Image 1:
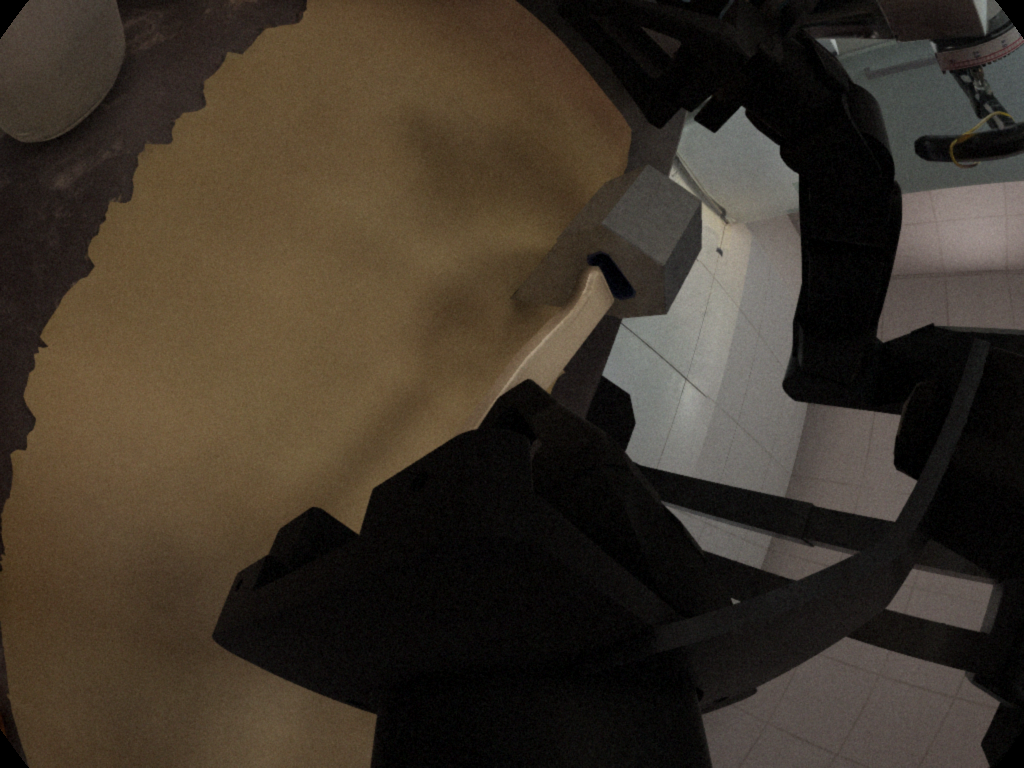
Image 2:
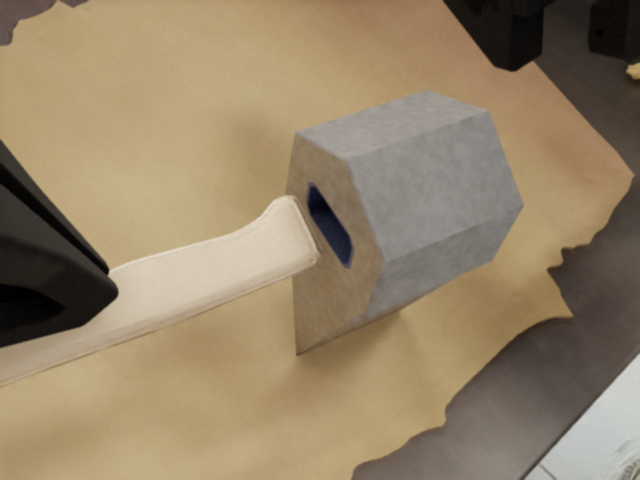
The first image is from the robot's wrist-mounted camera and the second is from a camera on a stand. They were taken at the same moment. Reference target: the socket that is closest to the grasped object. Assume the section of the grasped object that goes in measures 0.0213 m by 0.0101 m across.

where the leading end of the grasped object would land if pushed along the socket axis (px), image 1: (607, 273)
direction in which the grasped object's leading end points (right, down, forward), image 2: [0.89, -0.34, 0.31]
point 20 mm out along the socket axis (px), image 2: (266, 248)
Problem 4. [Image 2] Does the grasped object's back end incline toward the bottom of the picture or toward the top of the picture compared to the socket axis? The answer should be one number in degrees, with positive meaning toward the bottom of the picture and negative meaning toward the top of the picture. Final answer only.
0.1
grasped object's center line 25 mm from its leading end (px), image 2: (227, 259)
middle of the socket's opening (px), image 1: (611, 276)
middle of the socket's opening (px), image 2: (329, 225)
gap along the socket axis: 5 mm
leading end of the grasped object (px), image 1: (601, 282)
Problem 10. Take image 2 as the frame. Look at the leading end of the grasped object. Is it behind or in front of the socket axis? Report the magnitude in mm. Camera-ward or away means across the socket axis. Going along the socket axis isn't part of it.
2 mm behind
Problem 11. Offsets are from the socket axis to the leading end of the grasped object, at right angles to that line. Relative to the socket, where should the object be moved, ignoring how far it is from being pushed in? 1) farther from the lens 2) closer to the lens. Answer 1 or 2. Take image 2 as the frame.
2
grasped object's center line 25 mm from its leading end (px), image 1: (567, 323)
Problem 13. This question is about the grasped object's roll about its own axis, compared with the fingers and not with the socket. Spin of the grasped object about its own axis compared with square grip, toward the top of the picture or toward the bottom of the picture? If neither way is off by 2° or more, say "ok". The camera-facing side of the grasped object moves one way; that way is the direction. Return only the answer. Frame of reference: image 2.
down
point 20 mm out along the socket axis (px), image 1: (588, 309)
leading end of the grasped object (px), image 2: (309, 228)
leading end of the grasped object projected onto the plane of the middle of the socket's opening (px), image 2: (325, 222)
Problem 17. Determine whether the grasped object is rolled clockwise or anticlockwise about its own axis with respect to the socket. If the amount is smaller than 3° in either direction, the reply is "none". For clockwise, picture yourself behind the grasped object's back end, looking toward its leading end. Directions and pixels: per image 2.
clockwise
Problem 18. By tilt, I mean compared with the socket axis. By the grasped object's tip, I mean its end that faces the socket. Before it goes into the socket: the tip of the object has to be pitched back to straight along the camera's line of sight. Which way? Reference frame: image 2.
Away from the lens
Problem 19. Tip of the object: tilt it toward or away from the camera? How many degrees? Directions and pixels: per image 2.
Away, 4.2°
